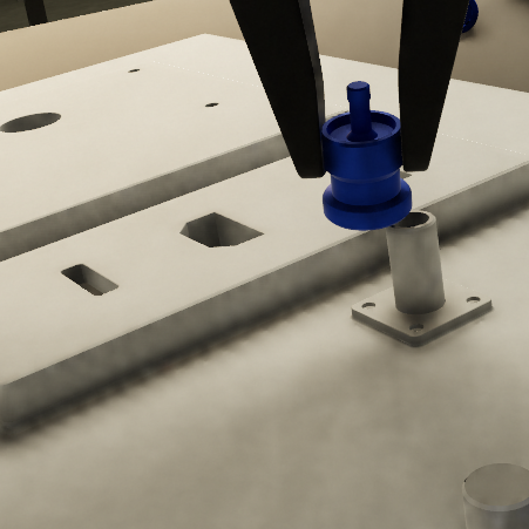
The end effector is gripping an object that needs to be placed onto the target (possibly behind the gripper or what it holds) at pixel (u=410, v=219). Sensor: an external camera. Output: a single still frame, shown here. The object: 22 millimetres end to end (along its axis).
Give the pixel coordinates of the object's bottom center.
[367, 209]
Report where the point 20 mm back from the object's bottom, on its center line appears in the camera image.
[358, 97]
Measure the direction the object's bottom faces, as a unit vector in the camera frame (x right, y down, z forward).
[0.10, 0.88, 0.47]
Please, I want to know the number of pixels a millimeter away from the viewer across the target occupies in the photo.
2.3
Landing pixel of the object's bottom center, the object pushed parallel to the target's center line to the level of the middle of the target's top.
[369, 221]
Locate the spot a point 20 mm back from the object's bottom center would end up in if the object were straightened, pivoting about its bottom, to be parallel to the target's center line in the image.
[351, 92]
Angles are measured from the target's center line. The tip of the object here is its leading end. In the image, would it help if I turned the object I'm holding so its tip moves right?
Yes
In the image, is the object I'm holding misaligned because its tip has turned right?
No
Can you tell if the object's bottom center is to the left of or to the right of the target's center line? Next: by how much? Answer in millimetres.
left, 6.6 mm
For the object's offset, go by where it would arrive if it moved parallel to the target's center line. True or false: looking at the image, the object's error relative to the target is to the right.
False
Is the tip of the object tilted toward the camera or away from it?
away
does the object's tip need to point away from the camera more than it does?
no
